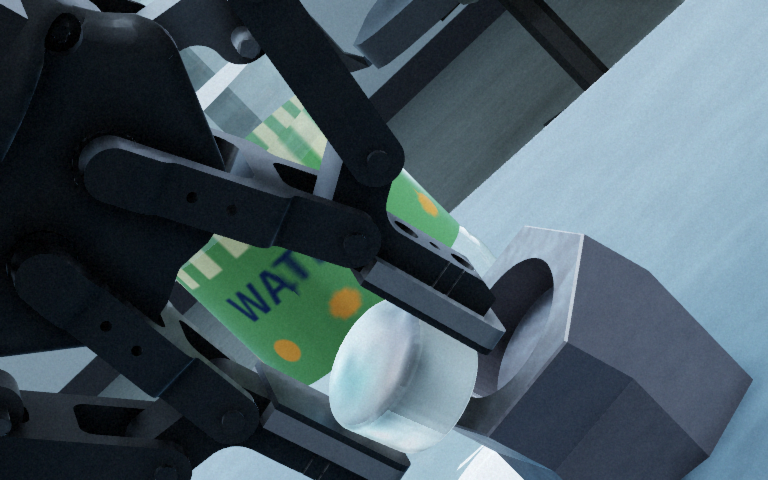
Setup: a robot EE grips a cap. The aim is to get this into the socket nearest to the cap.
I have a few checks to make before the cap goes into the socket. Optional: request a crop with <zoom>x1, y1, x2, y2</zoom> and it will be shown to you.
<zoom>300, 120, 660, 480</zoom>
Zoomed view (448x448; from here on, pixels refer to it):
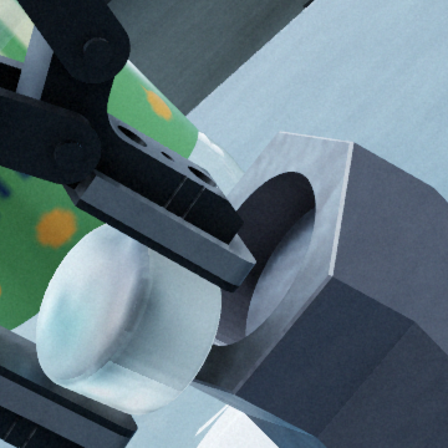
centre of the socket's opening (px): (255, 258)
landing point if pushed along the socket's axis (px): (220, 363)
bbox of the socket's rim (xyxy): [197, 171, 315, 345]

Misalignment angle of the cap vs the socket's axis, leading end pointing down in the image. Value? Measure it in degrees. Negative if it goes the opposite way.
-1
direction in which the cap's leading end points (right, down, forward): [0.76, 0.39, 0.51]
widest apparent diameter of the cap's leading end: 174 px
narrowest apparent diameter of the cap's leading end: 95 px

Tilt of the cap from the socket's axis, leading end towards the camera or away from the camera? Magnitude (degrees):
away, 8 degrees
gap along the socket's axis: 12.1 mm

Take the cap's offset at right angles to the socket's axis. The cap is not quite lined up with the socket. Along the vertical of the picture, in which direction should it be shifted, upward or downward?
Upward

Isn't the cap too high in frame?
No
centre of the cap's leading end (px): (167, 335)

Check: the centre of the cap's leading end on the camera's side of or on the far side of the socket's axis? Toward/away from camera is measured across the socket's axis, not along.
camera's side

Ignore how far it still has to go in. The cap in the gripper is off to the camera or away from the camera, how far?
To the camera, 7.4 mm.
